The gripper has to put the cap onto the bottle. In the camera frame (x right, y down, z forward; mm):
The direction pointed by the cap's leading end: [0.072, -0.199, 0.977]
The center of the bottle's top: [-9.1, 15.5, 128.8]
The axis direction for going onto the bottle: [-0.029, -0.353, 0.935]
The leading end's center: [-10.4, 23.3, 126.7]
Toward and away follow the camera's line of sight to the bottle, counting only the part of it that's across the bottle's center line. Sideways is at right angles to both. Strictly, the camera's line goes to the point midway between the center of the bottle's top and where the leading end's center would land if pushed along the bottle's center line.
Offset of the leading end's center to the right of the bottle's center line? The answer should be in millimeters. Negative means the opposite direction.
-0.8
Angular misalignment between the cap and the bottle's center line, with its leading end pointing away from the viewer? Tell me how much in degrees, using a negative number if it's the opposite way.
9
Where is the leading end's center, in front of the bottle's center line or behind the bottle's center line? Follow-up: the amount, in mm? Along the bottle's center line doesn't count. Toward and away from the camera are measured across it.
6.7 mm behind
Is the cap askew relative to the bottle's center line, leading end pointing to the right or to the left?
right
